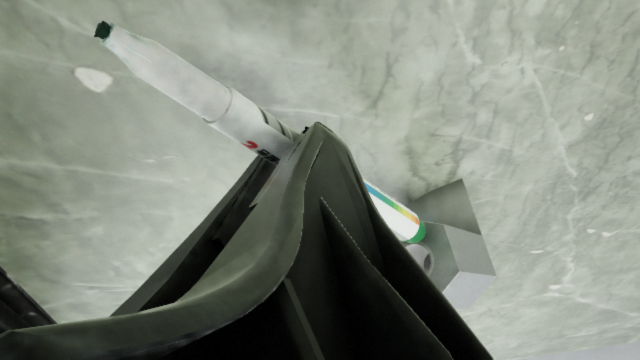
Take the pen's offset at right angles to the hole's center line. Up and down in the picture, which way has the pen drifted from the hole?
Up

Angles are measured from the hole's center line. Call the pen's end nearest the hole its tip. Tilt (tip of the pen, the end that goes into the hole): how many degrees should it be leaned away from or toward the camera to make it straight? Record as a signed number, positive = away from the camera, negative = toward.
4.3°

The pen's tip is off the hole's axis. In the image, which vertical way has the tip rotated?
Down

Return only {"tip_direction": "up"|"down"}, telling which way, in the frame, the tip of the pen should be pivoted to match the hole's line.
{"tip_direction": "up"}
